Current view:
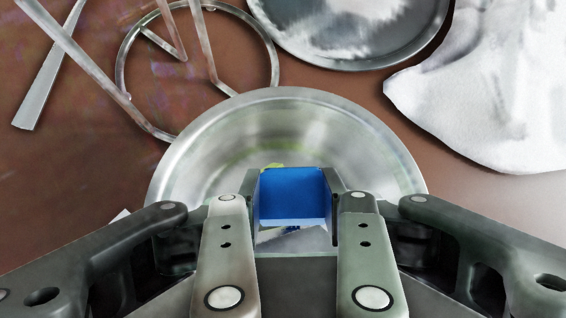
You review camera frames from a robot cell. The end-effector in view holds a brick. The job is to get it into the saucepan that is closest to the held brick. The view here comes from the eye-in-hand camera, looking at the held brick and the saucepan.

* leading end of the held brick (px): [292, 205]
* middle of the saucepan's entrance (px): [292, 221]
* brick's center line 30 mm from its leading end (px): [292, 195]
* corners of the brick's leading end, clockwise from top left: [262, 186], [321, 184], [324, 224], [262, 226]
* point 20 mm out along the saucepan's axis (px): [296, 219]
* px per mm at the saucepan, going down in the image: 1.9
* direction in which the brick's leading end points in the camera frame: [0.03, 0.28, 0.96]
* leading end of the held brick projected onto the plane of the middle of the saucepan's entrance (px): [292, 205]
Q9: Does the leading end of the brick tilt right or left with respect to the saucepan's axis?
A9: right
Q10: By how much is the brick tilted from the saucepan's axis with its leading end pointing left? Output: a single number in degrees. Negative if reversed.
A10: -5.7
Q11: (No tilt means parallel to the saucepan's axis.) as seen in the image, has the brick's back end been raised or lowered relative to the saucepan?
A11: it's been raised.
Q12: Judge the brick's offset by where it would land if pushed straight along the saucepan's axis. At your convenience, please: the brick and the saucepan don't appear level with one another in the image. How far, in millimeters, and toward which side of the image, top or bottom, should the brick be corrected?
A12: Toward the bottom, 8.5 mm
